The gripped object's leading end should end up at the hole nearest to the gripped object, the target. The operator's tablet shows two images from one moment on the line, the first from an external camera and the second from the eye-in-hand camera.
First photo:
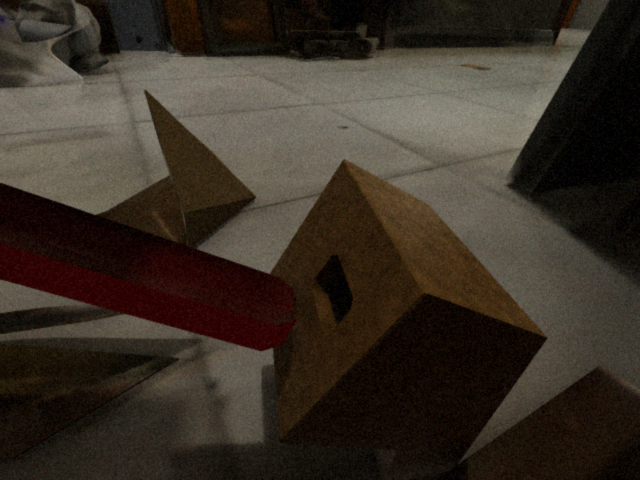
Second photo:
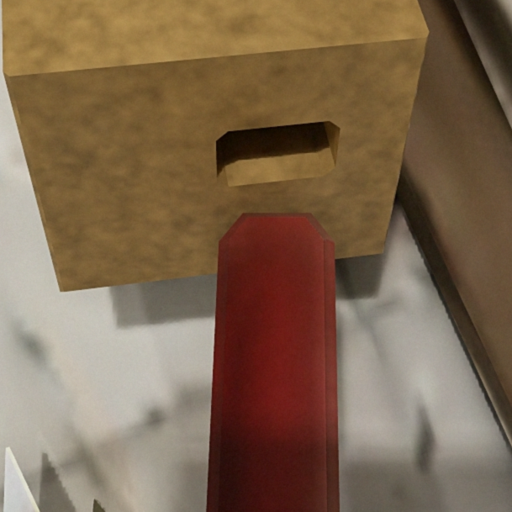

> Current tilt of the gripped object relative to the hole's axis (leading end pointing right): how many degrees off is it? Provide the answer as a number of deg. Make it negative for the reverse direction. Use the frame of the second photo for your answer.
11
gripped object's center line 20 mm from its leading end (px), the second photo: (275, 324)
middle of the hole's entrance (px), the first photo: (330, 292)
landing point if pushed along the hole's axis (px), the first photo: (305, 322)
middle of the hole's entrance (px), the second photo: (277, 154)
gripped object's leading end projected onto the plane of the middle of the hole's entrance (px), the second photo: (272, 203)
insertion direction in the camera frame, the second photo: [-0.17, -0.80, 0.57]
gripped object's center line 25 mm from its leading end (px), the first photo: (206, 292)
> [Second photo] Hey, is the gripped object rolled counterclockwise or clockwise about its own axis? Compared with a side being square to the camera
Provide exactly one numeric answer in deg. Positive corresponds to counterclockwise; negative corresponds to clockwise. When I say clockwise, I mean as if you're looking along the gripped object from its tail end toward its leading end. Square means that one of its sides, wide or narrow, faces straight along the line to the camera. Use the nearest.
2
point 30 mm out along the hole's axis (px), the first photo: (229, 261)
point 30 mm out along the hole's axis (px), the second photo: (309, 295)
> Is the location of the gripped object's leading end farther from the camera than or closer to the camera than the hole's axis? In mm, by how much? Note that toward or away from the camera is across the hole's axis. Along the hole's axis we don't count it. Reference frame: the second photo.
13.7 mm farther
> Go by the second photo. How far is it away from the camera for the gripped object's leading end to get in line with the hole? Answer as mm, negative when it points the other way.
-13.7
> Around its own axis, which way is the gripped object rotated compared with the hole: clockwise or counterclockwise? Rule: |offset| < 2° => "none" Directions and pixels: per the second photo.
counterclockwise
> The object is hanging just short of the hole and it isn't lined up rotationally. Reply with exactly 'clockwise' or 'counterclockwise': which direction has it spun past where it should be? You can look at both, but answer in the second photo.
counterclockwise
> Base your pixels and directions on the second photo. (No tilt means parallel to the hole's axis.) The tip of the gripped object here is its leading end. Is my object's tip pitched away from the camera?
No.
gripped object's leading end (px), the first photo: (289, 318)
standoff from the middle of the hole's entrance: 5.6 mm
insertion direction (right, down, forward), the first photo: [0.84, 0.33, 0.44]
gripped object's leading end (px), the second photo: (277, 226)
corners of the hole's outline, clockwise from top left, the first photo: (335, 250), (355, 304), (324, 340), (310, 284)
